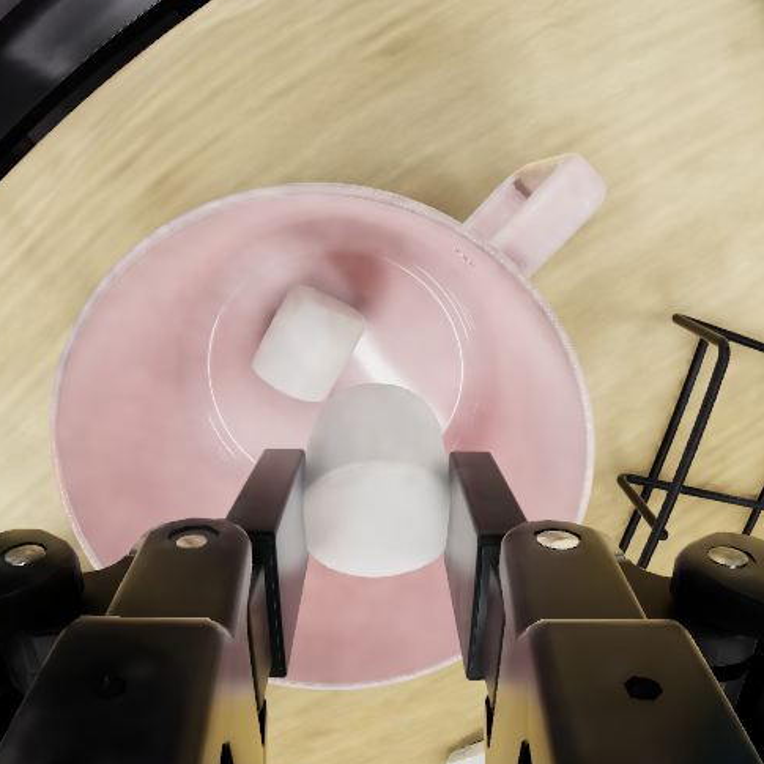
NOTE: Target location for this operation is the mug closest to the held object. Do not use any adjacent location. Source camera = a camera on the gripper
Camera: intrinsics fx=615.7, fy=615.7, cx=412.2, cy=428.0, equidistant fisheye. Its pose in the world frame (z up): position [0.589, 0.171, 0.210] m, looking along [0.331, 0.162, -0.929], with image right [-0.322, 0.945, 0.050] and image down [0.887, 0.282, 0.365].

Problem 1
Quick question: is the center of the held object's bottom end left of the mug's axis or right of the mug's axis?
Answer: Right

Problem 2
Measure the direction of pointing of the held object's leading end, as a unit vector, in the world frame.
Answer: [-0.17, -0.07, -0.98]

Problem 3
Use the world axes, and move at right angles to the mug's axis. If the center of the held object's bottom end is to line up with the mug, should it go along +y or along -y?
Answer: -y

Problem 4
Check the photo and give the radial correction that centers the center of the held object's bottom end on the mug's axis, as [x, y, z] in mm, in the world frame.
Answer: [14.9, -9.6, 0.0]

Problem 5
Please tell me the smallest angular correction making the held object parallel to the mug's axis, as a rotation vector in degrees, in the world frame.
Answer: [4, -10, 0]

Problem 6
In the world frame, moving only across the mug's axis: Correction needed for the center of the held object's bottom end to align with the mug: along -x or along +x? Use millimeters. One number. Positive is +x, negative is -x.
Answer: 14.9

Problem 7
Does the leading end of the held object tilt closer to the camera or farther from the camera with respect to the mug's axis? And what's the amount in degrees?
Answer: 10° closer

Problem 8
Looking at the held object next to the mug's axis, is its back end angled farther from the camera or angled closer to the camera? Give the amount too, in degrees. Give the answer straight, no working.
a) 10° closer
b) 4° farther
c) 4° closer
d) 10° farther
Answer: d

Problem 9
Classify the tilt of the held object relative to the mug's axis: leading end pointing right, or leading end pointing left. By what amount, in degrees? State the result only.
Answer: 2° left

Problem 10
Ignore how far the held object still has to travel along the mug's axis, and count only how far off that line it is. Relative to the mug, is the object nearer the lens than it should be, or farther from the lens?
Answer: Nearer

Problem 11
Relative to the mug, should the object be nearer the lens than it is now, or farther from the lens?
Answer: Farther
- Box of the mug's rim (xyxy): [63, 193, 581, 676]
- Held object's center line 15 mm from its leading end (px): [375, 477]
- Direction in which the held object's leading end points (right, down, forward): [-0.06, -0.53, 0.85]
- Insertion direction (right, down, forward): [-0.05, -0.37, 0.93]
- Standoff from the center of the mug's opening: 2.9 mm
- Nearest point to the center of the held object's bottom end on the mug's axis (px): [312, 483]
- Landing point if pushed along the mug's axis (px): [374, 430]
